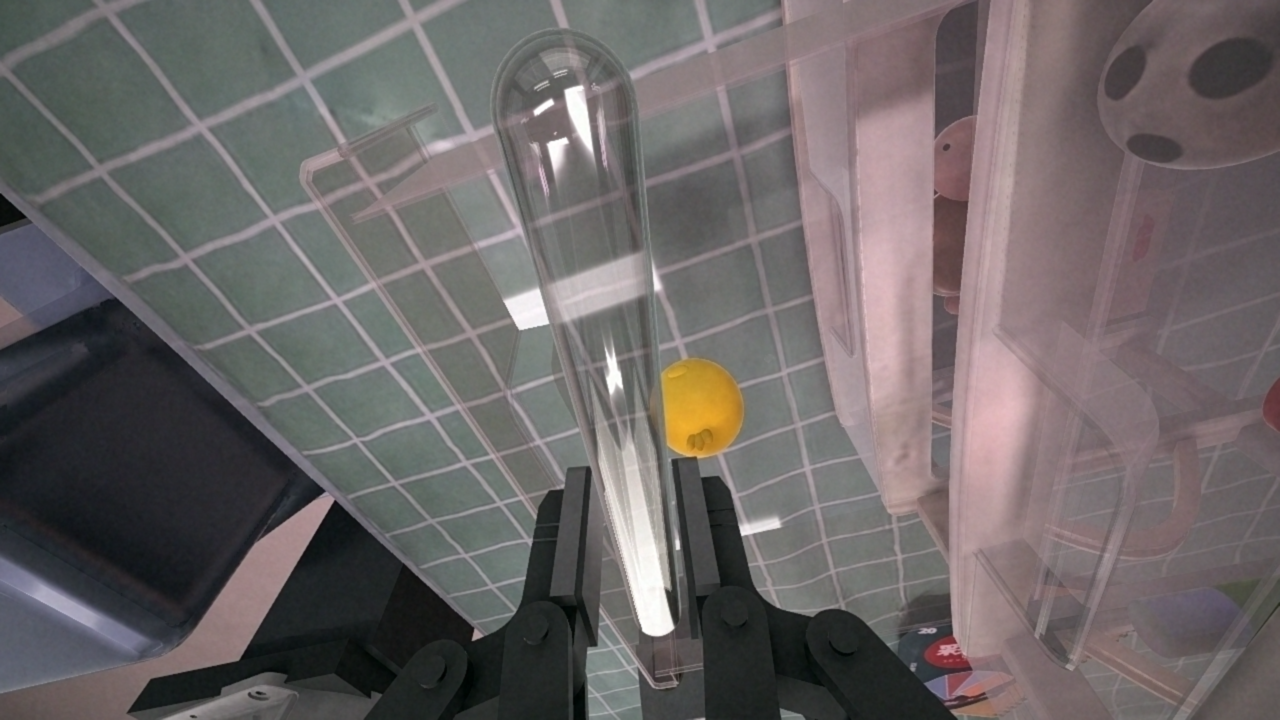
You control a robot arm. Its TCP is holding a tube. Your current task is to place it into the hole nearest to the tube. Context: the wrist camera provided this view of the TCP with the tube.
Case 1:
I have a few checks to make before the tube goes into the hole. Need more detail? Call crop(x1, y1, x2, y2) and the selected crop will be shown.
crop(520, 480, 760, 720)
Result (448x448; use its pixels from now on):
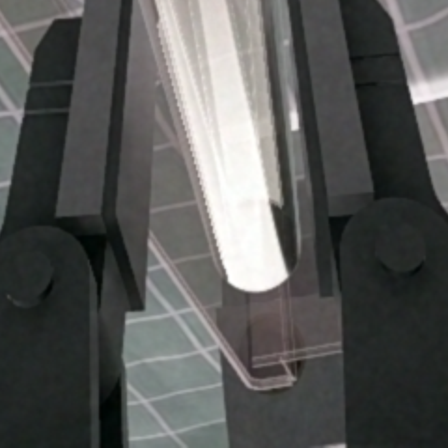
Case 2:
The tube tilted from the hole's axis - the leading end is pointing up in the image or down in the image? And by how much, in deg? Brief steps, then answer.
Leading end at [255, 243]
50 mm back along its center line: [237, 144]
If it were straight, that would be at [243, 159]
The difference has a component of 14.5 px up in the image
At about 5.86 px/mm, that's 14.5 / 5.86 = 2.5 mm
Its rear end leans asin(2.5 / 50) = 3° that way, so its leading end points down in the image
Answer: Down, 3 degrees
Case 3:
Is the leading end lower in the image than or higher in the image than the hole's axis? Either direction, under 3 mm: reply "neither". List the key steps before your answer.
Leading end at [255, 243], hole at [270, 352]
Gap along the axis ≈ 179.9 mm
Pushed straight in, it lands at [276, 390]
Its miss has a component of 37.4 px down in the image
Scale that way ≈ 3.26 px/mm
Offset = 37.4 / 3.26 = 11.5 mm
Answer: Lower
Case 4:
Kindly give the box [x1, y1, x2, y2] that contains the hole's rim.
[239, 317, 301, 389]
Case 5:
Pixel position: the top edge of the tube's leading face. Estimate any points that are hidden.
[255, 195]
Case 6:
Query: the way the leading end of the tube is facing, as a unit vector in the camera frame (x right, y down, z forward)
[0.09, 0.70, 0.71]
